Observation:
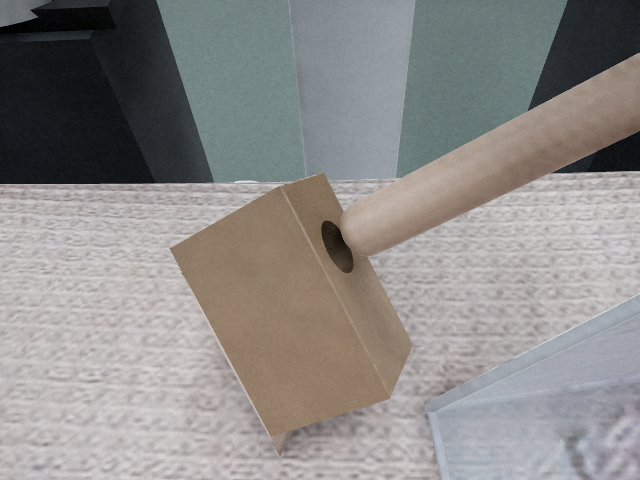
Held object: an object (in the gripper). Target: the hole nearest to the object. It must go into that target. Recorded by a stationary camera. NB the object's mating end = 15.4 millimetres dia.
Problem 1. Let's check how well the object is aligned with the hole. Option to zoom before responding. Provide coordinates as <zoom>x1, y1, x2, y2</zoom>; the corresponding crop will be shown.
<zoom>230, 80, 530, 380</zoom>
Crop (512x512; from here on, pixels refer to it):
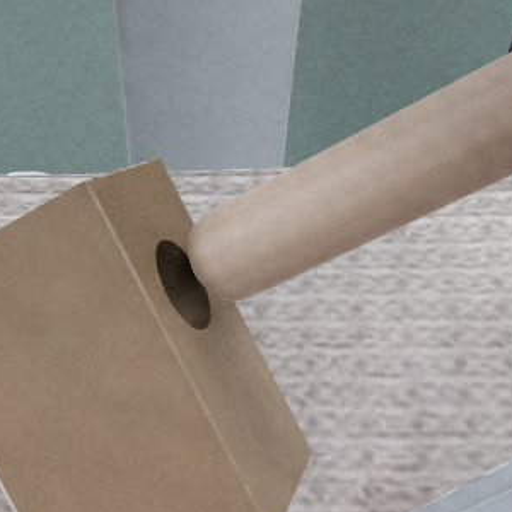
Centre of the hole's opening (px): (184, 284)
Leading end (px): (202, 268)
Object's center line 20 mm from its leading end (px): (310, 214)
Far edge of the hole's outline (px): (200, 276)
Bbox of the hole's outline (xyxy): [155, 239, 210, 329]
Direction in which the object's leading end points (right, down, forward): [-0.81, 0.41, 0.43]
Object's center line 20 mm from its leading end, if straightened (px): (311, 215)
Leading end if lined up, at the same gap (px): (208, 272)
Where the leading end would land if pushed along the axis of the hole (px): (177, 280)
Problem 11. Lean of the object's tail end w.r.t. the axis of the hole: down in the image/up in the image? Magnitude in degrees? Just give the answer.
1° up
